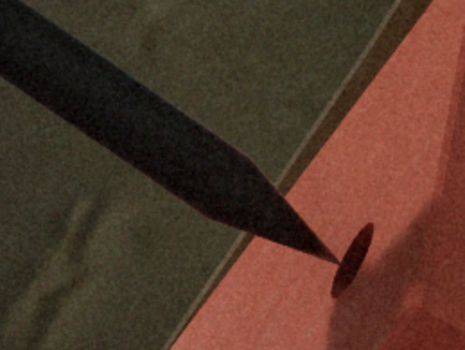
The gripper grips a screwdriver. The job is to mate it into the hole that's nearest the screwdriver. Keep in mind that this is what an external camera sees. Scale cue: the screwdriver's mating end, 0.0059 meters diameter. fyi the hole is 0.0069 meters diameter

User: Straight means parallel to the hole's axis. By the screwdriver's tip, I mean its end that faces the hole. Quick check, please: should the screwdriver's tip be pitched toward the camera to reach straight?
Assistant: Yes
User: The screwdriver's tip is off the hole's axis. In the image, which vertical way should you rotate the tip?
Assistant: Up
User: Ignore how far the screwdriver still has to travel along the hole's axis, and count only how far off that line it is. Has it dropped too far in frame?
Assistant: Yes
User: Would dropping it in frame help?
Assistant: No
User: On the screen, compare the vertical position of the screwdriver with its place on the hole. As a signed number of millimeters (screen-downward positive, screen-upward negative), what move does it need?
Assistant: -0.8 mm
